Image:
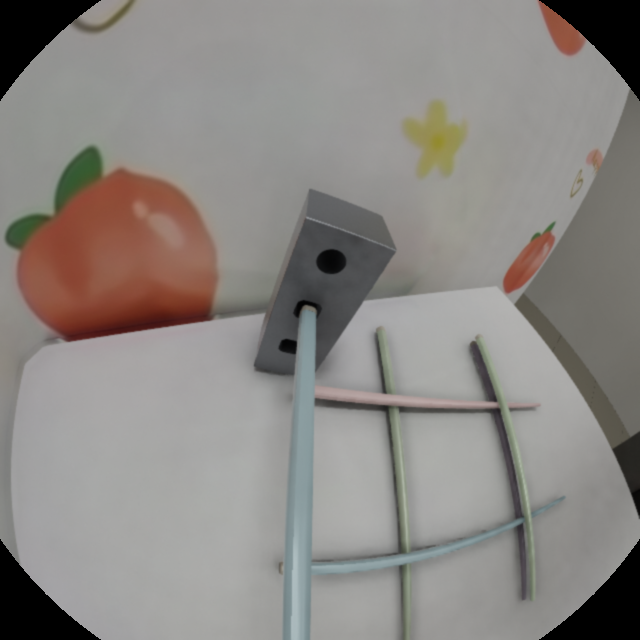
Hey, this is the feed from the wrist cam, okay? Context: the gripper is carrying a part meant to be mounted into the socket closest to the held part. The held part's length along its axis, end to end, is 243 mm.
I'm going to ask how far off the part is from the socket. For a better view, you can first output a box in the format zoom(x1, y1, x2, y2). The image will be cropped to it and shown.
zoom(240, 270, 350, 380)
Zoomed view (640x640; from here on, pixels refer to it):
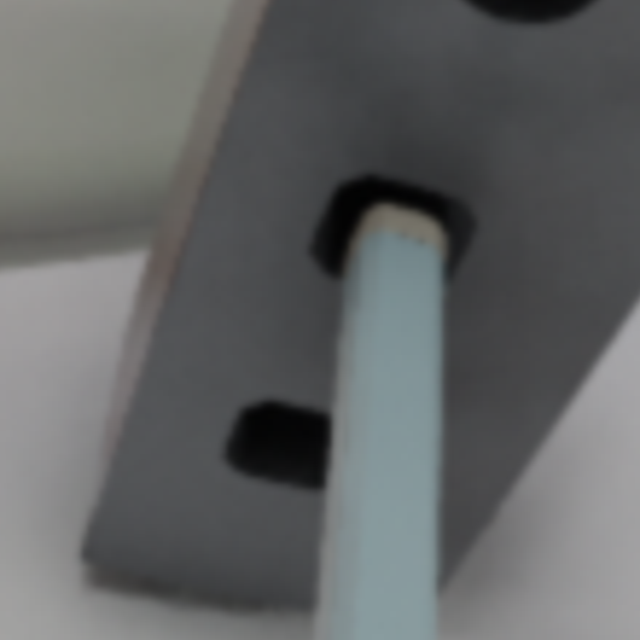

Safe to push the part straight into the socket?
No. Swing the part's rear end 10° away from the camera, pivoting on its leading end. Shift the part 4.8 mm away from the camera. Then push it straight in.

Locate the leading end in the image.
[396, 237]

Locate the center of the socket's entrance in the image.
[392, 238]

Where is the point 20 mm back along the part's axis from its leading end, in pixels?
[387, 400]

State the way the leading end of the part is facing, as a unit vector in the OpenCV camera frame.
[0.00, -0.60, 0.80]

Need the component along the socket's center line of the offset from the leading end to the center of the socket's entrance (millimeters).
4.8

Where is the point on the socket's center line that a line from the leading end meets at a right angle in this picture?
[390, 279]

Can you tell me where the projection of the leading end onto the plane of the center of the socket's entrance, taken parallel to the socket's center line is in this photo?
[398, 197]
